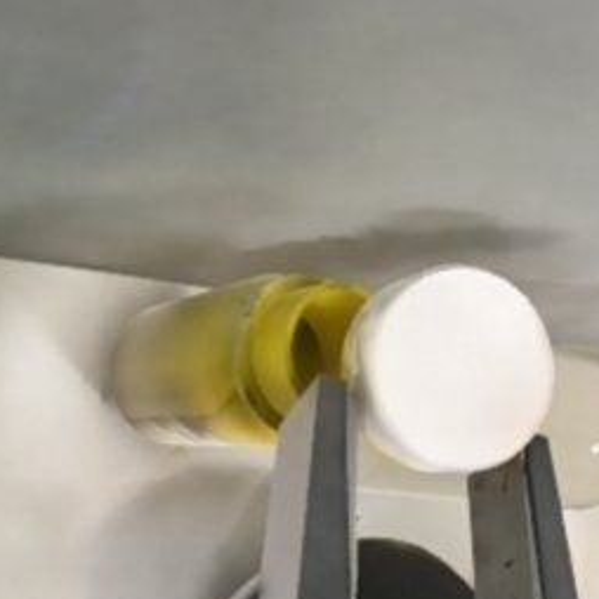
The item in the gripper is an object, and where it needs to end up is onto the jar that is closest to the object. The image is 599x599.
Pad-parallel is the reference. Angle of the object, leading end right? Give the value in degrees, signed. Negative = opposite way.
4

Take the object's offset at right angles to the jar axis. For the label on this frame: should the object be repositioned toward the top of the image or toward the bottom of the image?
Top

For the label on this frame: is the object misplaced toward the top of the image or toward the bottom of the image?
Bottom

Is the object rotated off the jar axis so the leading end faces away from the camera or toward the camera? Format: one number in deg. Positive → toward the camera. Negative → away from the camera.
-19

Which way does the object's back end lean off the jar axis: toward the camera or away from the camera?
Toward

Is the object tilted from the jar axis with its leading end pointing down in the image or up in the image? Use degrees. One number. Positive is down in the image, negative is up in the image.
3

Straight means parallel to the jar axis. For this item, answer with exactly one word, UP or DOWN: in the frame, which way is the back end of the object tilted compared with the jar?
UP
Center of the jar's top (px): (344, 352)
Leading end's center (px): (431, 373)
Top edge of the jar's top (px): (337, 281)
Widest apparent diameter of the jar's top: 143 px
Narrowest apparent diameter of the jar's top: 114 px
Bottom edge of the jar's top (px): (351, 424)
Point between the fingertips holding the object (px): (416, 437)
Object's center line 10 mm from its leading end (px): (457, 368)
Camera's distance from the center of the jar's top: 15.7 cm
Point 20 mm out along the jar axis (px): (418, 344)
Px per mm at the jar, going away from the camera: 4.4
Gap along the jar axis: 22.3 mm
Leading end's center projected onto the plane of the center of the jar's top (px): (347, 379)
